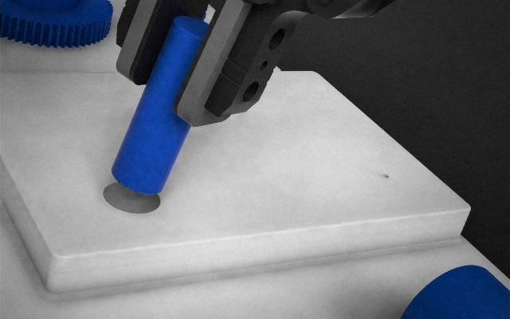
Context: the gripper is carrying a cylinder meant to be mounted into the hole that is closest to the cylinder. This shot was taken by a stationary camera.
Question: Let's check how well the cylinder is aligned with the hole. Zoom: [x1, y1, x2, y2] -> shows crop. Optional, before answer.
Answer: [0, 0, 290, 290]
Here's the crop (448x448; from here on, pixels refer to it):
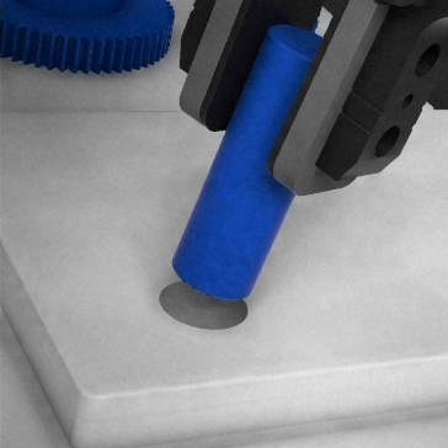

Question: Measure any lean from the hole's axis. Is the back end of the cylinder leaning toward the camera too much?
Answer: No

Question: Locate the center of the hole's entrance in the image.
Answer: (204, 303)

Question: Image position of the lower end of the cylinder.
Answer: (211, 276)

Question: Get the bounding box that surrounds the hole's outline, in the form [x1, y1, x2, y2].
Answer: [159, 279, 247, 328]

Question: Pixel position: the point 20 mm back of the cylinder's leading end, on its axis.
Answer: (250, 186)

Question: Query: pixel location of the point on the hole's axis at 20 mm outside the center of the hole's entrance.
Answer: (222, 212)

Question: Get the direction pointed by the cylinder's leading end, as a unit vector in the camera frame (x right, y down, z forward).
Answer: [-0.41, 0.83, 0.38]

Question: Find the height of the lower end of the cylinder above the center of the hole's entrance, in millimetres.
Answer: 6.4

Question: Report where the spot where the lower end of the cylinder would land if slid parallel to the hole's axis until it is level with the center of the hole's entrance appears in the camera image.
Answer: (205, 305)
